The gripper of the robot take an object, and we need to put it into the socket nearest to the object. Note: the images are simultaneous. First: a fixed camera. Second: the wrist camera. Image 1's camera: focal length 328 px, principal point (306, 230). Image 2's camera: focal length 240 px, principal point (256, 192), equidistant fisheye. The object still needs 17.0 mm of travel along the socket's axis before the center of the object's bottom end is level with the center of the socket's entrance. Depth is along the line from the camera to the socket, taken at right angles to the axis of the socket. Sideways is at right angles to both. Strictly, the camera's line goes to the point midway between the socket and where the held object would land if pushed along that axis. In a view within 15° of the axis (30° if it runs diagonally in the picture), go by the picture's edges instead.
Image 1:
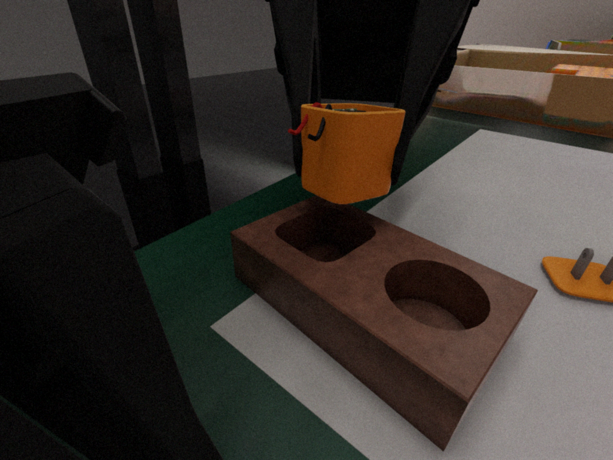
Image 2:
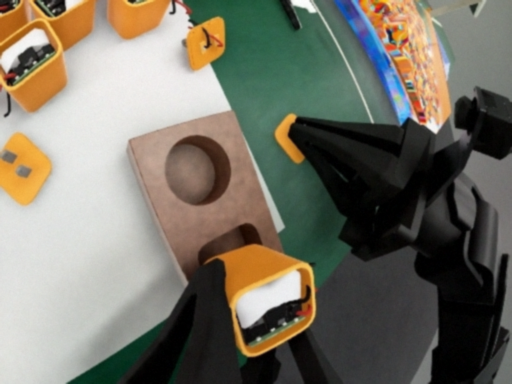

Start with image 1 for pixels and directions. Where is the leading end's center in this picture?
(344, 190)
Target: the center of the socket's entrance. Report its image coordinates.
(325, 230)
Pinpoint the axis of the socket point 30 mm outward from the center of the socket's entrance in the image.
(329, 167)
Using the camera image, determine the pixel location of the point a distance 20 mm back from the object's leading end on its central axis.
(349, 144)
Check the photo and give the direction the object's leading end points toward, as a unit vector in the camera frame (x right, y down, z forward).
[-0.04, 0.90, 0.43]
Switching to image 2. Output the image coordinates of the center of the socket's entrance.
(236, 262)
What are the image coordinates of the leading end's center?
(236, 278)
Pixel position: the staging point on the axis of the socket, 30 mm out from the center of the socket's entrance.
(269, 276)
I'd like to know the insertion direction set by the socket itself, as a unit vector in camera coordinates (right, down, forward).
[-0.55, 0.04, 0.83]
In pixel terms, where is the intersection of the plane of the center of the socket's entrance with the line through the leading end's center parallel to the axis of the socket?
(220, 269)
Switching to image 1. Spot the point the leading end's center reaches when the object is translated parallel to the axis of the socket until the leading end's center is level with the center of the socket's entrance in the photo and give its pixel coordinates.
(341, 224)
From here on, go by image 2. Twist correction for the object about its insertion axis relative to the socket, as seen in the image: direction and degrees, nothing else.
counterclockwise 9°
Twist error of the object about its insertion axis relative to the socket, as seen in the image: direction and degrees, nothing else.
clockwise 9°
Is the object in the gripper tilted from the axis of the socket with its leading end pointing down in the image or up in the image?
Up
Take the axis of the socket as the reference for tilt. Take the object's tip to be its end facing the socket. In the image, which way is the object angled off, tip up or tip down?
Tip up
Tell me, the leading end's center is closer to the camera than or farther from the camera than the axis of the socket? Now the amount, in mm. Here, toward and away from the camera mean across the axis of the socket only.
6 mm closer
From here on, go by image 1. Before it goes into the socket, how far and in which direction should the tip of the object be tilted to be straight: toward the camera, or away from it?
7° away from the camera
